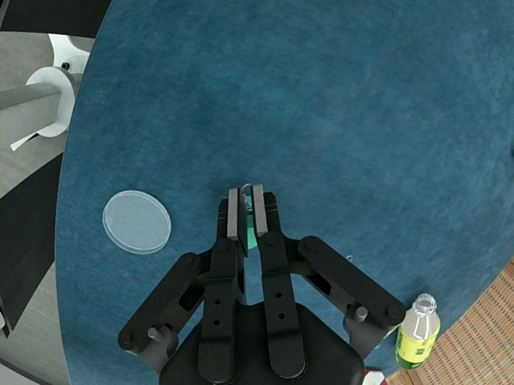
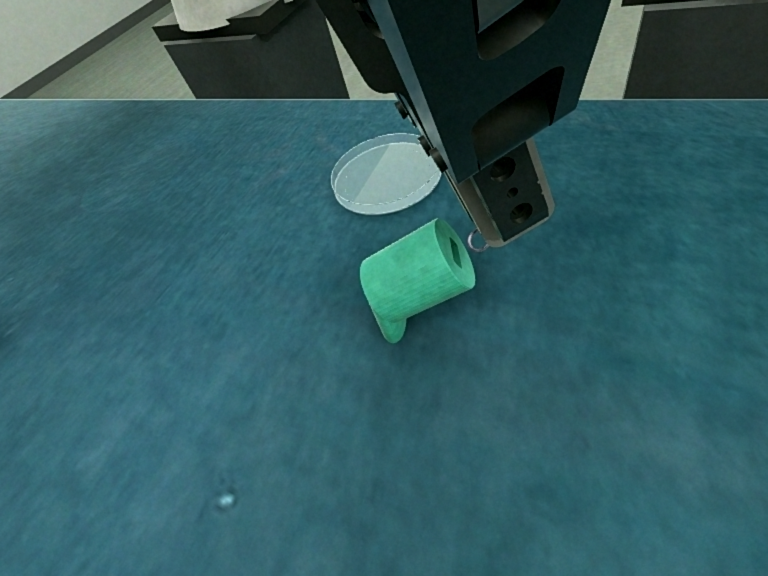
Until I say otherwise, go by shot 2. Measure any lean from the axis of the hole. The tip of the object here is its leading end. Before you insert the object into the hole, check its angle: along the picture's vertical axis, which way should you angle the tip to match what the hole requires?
Up

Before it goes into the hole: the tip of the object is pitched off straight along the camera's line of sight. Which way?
Toward the lens

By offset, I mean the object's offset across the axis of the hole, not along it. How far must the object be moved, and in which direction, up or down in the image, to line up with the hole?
0.7 mm up

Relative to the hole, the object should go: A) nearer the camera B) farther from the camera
B

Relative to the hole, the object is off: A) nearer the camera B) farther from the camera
A

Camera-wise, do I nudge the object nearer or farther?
farther
